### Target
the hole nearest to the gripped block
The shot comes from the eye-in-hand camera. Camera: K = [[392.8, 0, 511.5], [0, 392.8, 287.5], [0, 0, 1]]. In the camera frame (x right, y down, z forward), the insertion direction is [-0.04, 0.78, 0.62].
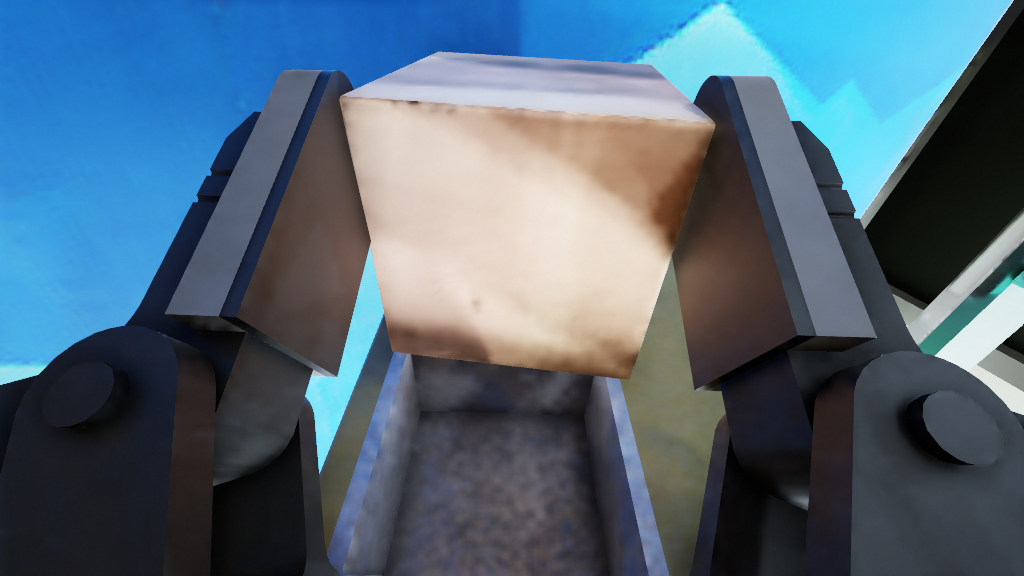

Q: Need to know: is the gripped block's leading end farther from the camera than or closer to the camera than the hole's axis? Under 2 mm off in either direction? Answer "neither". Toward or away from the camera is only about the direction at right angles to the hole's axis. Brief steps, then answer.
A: Leading end at (520, 293), hole at (501, 436)
Gap along the axis ≈ 16.0 mm
Pushed straight in, it lands at (517, 338)
Its miss has a component of 97.7 px farther from the camera
Scale that way ≈ 3.27 px/mm
Offset = 97.7 / 3.27 = 29.9 mm
Final answer: Farther
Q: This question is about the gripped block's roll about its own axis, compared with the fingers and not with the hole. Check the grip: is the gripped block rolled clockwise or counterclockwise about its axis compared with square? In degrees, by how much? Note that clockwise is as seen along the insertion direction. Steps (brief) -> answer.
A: Across its leading end, its midline runs from (425, 283) to (618, 303)
Square in the fingers, that would run from (424, 287) to (617, 299)
So it's rolled about 4° clockwise
Final answer: Clockwise, 4°
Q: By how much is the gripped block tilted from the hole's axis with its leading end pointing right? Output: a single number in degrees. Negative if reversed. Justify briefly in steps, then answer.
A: Leading end at (520, 293)
30 mm back along its center line: (528, 178)
If it were straight, that would be at (527, 179)
The difference has a component of 0.4 px right
At about 4.9 px/mm, that's 0.4 / 4.9 = 0.1 mm
Its rear end leans asin(0.1 / 30) = 0° that way
Final answer: 0
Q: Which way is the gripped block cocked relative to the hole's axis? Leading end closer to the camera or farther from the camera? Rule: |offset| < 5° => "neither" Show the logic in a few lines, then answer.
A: Leading end at (520, 293)
30 mm back along its center line: (528, 178)
If it were straight, that would be at (527, 179)
The difference has a component of 1.0 px farther from the camera
At about 1.96 px/mm, that's 1.0 / 1.96 = 0.5 mm
Its rear end leans asin(0.5 / 30) = 1° that way, so its leading end points closer to the camera
Final answer: neither
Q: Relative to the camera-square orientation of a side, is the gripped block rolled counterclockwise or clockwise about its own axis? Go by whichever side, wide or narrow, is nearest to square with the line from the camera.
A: Clockwise
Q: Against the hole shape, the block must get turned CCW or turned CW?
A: CCW
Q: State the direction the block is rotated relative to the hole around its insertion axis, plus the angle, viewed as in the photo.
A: clockwise, 6°
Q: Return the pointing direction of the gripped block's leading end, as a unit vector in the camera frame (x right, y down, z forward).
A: [-0.04, 0.79, 0.61]
